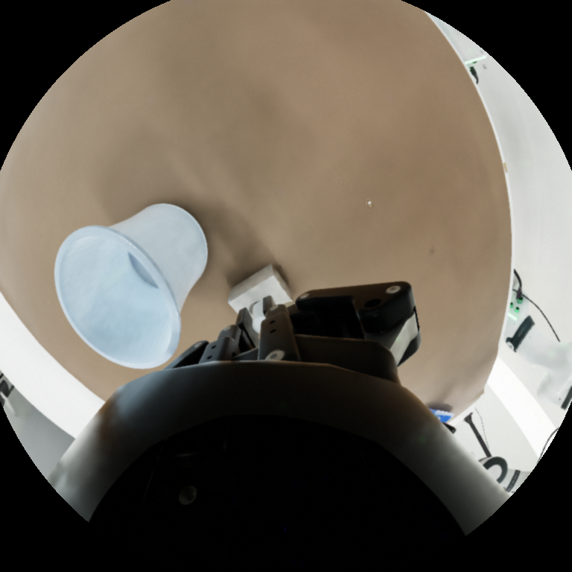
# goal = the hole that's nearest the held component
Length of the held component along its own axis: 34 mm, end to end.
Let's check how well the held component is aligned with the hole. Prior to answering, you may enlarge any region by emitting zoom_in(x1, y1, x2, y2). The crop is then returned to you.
zoom_in(220, 260, 320, 360)
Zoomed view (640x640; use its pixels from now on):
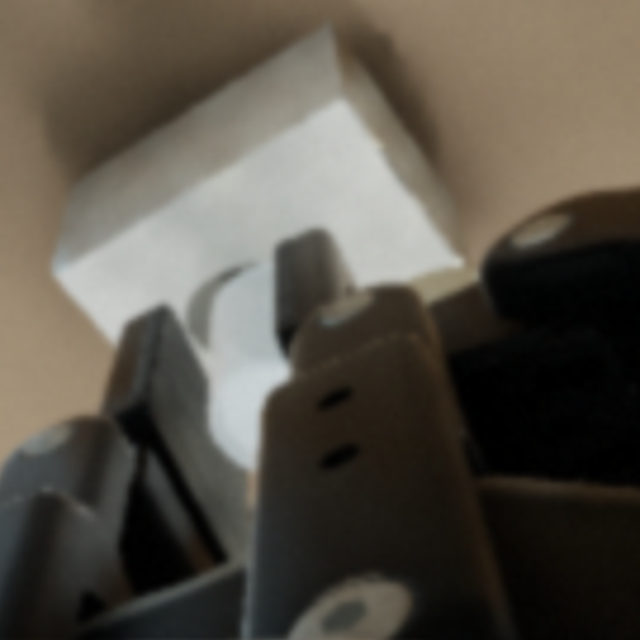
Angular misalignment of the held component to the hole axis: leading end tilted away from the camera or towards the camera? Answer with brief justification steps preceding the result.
Leading end at (272, 317)
20 mm back along its center line: (276, 372)
If it were straight, that would be at (277, 410)
The difference has a component of 35.2 px towards the camera
At about 6.79 px/mm, that's 35.2 / 6.79 = 5.2 mm
Its tail end leans asin(5.2 / 20) = 15° that way, so its leading end points away from the camera
=> Away
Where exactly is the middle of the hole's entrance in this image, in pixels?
(252, 318)
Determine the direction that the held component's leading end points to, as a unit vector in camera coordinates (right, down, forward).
[-0.13, -0.21, 0.97]
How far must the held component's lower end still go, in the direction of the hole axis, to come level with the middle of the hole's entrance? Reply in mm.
2.9 mm
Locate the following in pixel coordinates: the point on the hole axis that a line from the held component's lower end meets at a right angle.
(252, 330)
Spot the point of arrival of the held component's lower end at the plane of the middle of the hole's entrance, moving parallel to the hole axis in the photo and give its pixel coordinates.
(272, 305)
